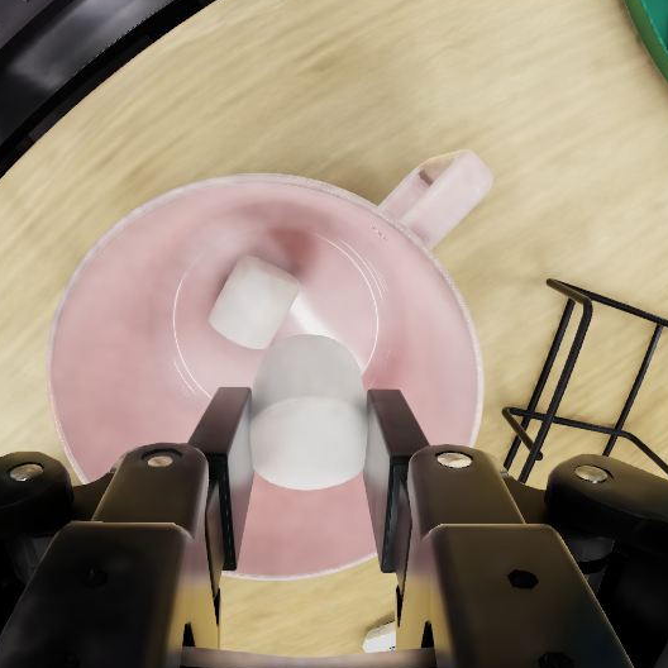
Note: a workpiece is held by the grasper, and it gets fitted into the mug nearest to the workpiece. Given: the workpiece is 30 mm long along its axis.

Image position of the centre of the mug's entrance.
(258, 410)

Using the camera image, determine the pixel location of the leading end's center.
(307, 376)

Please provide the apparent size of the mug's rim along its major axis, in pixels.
418

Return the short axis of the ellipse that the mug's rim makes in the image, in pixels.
384

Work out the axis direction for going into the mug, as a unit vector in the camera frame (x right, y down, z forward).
[-0.05, -0.37, 0.93]

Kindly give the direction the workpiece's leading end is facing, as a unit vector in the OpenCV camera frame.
[-0.06, -0.53, 0.85]

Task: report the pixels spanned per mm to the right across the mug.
3.6

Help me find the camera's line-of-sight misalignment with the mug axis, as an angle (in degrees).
26.7

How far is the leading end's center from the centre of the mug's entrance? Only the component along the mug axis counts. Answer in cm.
0.3 cm

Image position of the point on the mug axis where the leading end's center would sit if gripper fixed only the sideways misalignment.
(257, 414)

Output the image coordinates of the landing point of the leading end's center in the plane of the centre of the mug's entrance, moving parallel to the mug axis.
(307, 372)

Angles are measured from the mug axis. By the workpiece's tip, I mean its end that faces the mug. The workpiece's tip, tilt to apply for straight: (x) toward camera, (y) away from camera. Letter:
y

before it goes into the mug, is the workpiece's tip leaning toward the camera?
yes

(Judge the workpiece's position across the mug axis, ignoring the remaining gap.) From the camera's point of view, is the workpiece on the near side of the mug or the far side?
The near side.

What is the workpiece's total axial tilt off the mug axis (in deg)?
10.4
